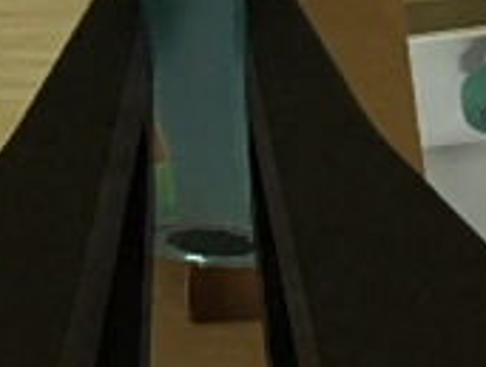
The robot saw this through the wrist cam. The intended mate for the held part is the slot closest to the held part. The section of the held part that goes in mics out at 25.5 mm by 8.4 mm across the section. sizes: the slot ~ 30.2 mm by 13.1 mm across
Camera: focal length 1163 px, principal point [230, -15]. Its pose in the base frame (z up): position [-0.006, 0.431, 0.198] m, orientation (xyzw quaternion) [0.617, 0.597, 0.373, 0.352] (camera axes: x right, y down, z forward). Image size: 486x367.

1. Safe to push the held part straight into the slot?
Not yet. Twist the held part 8° anticlockwise, as seen from its rear end. Move the held part 9.8 mm to the right and 3.6 mm toward the bottom of the picture. Then push it straight in.
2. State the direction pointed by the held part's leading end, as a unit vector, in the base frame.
[1.00, 0.00, 0.01]
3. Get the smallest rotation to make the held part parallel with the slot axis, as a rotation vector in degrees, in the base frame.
[0, 0, 0]
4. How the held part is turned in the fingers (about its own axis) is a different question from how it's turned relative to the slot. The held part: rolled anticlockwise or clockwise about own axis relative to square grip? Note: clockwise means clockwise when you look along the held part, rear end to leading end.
Clockwise
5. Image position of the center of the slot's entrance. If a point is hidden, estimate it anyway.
[276, 280]
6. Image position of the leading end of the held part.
[216, 241]
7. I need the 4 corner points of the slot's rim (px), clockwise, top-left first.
[183, 244], [364, 236], [372, 316], [185, 324]
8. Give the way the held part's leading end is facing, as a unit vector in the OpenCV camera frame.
[0.01, 0.48, 0.88]
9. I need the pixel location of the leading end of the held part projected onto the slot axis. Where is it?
[278, 263]
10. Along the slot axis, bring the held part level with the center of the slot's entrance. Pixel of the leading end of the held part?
[217, 258]
